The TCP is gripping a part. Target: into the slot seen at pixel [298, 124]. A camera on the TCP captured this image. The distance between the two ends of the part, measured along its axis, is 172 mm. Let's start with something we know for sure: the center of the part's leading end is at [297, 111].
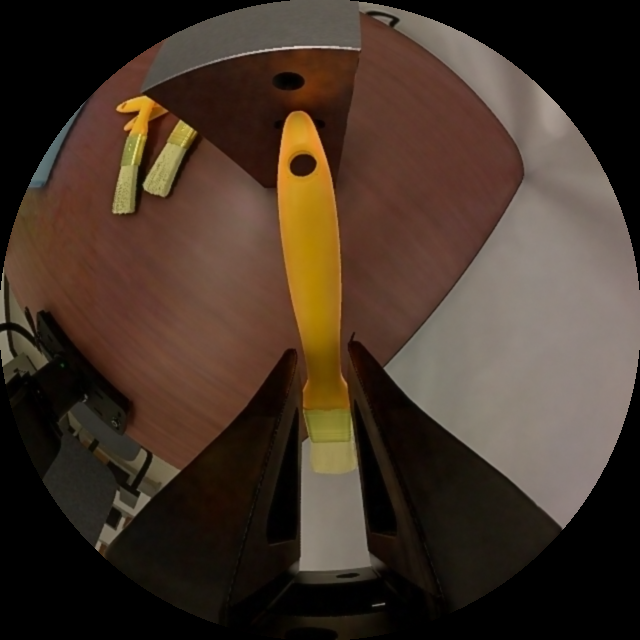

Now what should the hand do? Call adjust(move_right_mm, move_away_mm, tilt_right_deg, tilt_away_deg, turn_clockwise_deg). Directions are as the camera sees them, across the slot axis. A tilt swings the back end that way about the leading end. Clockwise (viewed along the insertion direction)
adjust(0.8, 10.5, -9, -7, 0)
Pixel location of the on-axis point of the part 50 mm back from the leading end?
[314, 275]
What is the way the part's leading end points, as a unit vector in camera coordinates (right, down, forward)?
[-0.09, -0.88, -0.46]
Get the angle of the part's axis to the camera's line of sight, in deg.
63 deg
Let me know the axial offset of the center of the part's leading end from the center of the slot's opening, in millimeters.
1.8 mm
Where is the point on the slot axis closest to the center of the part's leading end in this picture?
[298, 128]
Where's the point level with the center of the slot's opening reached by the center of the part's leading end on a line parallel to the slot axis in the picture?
[297, 107]
